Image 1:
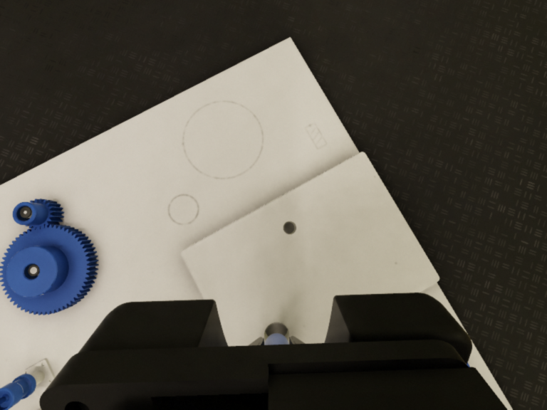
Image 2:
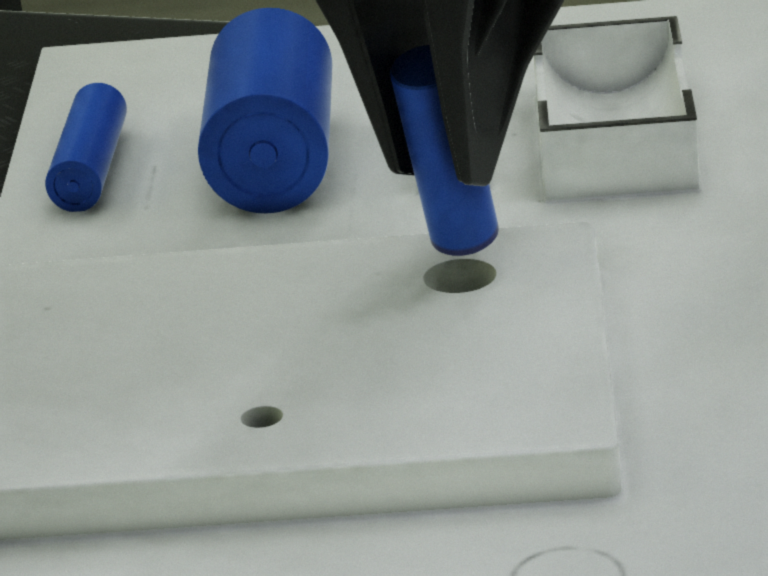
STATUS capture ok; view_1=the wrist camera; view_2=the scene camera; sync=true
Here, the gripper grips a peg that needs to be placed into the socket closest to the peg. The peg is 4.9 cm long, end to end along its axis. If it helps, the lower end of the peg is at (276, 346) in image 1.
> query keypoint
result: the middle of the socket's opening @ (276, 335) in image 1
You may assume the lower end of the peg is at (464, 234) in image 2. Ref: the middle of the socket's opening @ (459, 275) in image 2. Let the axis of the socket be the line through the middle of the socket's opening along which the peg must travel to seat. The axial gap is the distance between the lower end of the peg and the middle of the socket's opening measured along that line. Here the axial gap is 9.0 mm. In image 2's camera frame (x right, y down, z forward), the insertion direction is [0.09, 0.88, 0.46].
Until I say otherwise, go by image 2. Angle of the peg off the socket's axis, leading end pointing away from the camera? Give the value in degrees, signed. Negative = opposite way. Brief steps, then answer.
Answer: If it were straight, the peg would be seen about 63° from end-on
It's seen about 51° from end-on
Its rear end leans 63 - 51 = 12° towards the camera, so its leading end points away from the camera
=> 12

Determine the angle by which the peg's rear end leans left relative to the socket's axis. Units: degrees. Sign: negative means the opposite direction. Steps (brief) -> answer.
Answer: Leading end at (464, 234)
30 mm back along its center line: (441, 133)
If it were straight, that would be at (454, 116)
The difference has a component of 14.3 px left
At about 4.43 px/mm, that's 14.3 / 4.43 = 3.2 mm
Its rear end leans asin(3.2 / 30) = 6° that way, so its leading end points right
=> 6

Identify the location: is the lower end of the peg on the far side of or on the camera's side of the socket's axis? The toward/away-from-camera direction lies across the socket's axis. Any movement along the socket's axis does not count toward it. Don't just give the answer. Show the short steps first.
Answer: Image 2: leading end at (464, 234), socket at (459, 275)
Image 1: leading end at (276, 346), socket at (276, 335)
Let g be the gap along the axis, d the offset away from image 2's camera, and s the offset to the right in image 2
s ≈ 2.0 mm
In image 2 it looks 9.3 mm out along the axis: 0.89 g + 0.46 d = 9.3
In image 1 it looks 6.6 mm out along the axis: 0.36 g + 0.83 d + 0.42 s = 6.6
Solving: g = 8.8 mm, d = 3.1 mm
=> far side
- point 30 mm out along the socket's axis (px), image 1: (278, 357)
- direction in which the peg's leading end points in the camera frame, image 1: [0.01, 0.34, 0.94]
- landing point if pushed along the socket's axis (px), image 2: (467, 268)
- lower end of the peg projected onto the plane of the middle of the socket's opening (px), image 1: (276, 340)

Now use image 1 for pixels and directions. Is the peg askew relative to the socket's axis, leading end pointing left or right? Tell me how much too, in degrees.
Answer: 0 degrees
